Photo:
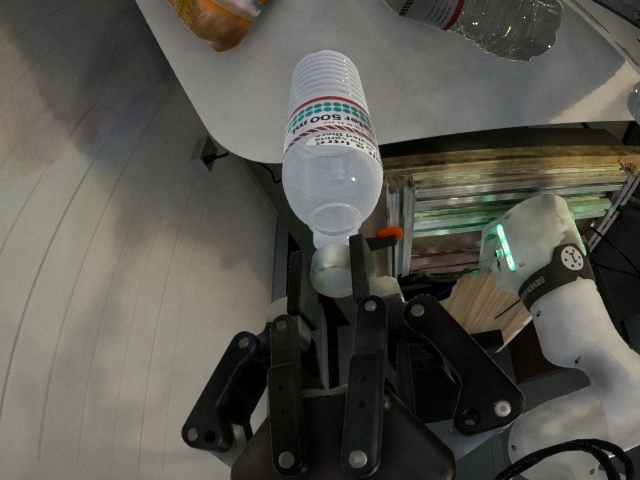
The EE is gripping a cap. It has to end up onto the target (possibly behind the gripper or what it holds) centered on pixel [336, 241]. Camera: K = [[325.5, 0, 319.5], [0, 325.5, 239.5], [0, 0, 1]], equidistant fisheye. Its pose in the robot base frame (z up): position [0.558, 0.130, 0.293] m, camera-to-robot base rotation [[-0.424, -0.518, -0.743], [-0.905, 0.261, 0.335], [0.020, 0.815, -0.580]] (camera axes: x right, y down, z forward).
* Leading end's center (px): [337, 262]
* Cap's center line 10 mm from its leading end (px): [336, 276]
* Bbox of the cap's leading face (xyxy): [311, 243, 363, 279]
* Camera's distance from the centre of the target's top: 17.2 cm
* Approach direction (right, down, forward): [-0.02, -0.81, 0.58]
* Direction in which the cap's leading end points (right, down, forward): [0.06, -0.67, 0.74]
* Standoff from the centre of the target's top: 9 mm
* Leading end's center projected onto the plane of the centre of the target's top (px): [336, 247]
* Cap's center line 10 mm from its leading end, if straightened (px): [338, 279]
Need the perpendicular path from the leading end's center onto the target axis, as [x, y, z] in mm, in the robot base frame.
[5.4, -2.0, 0.0]
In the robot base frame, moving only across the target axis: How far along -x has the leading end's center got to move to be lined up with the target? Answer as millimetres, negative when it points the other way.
-5
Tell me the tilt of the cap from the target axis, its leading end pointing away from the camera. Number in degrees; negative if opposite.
13
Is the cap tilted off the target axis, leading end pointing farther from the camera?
Yes
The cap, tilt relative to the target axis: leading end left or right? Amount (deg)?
4 degrees right
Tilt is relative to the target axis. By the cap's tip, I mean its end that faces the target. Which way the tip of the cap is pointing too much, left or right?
It points too much to the right.
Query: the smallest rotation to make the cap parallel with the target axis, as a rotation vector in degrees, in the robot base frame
[-1, -13, 0]
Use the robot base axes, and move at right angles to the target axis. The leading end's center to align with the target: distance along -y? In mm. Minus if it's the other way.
2
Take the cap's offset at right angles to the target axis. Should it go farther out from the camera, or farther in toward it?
Farther in toward the camera, 6 mm.
